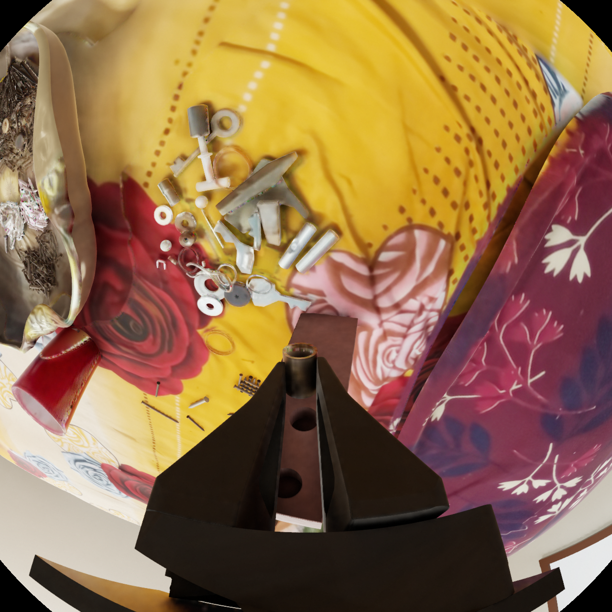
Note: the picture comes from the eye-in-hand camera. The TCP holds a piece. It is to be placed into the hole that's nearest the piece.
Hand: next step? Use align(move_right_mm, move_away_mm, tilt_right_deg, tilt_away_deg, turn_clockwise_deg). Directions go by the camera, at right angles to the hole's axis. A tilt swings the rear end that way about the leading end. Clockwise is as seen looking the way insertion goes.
align(0.6, 2.6, -1, -15, 0)
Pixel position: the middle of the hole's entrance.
(304, 418)
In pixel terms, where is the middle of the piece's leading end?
(301, 388)
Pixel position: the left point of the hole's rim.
(289, 419)
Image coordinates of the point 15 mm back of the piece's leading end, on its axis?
(300, 360)
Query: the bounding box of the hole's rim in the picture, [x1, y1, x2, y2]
[289, 406, 318, 431]
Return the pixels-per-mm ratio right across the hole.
1.9
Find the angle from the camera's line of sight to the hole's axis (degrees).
32°
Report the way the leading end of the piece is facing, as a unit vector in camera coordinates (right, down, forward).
[0.02, 0.95, 0.33]
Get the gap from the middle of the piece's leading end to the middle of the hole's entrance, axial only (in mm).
30 mm
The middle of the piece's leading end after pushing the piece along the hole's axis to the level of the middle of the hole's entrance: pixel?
(303, 422)
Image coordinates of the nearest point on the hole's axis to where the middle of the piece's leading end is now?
(302, 384)
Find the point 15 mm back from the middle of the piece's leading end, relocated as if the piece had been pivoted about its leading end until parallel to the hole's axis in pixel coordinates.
(300, 366)
